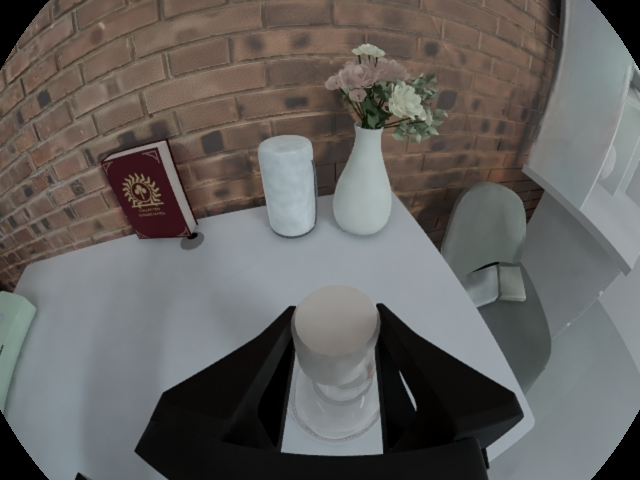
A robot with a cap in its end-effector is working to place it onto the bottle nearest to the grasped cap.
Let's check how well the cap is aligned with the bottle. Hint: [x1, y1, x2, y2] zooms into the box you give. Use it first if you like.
[260, 280, 410, 430]
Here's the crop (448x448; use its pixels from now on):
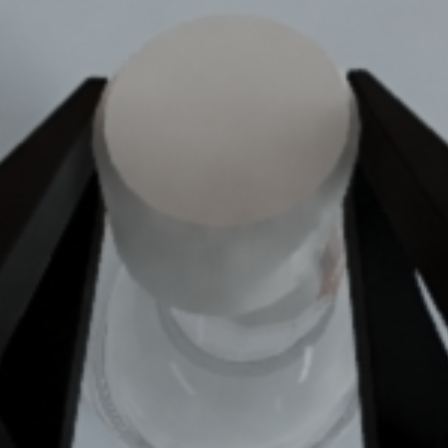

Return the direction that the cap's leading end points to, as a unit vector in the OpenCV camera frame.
[0.03, 0.77, 0.63]

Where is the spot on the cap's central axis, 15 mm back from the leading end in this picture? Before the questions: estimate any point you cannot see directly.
[224, 164]

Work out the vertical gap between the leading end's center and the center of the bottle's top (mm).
9.7

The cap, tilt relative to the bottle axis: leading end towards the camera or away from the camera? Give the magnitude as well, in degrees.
5° towards

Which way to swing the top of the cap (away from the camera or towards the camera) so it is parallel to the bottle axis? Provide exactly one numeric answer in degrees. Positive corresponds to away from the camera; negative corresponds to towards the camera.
-5

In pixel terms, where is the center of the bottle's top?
[256, 246]

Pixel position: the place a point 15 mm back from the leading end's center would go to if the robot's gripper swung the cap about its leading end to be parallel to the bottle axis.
[225, 171]

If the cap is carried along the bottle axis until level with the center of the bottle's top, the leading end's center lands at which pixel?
[221, 227]

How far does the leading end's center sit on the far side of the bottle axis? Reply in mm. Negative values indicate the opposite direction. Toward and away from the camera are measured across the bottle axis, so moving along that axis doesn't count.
2.7

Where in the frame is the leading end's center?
[222, 208]

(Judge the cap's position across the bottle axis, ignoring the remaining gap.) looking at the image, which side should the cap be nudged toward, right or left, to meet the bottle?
right

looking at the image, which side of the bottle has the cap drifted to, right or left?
left
